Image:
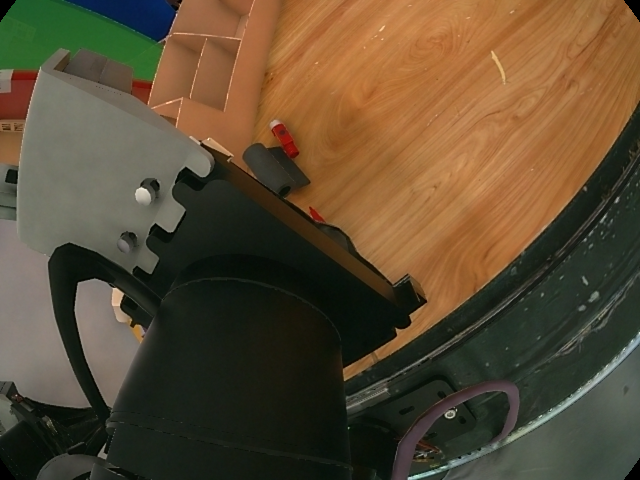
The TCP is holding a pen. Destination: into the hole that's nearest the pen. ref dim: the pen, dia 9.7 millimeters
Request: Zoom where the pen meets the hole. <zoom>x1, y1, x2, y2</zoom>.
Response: <zoom>250, 150, 350, 250</zoom>
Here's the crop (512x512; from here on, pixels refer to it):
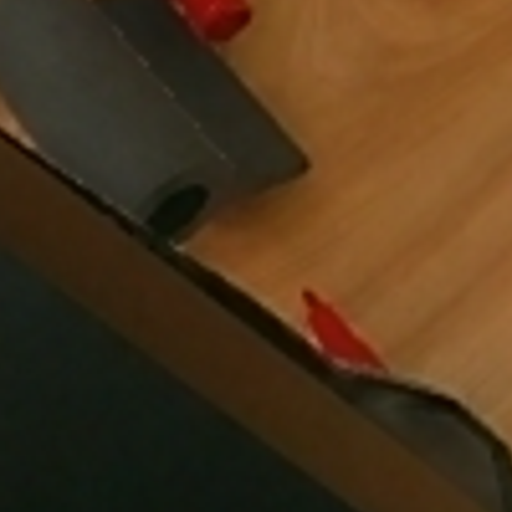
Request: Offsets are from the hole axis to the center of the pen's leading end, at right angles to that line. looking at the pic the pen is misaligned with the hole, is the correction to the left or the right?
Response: to the left
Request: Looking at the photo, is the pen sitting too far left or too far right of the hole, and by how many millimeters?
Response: Too far right, 8 mm
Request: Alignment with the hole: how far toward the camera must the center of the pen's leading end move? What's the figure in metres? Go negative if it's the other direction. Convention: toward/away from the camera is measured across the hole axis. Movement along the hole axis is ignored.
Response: -0.002
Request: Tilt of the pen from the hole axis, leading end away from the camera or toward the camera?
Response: away
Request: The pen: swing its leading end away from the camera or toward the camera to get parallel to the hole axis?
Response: toward
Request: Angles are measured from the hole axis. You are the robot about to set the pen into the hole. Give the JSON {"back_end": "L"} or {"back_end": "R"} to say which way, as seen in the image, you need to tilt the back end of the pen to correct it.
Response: {"back_end": "R"}
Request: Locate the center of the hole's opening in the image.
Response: [176, 212]
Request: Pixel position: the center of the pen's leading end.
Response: [305, 289]
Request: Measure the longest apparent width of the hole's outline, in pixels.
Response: 78 px
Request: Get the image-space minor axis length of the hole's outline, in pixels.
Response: 33 px
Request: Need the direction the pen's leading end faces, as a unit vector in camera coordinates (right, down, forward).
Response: [-0.46, -0.76, 0.46]
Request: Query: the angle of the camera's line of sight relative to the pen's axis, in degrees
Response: 55°
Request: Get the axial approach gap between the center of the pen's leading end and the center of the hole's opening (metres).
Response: 0.024 m
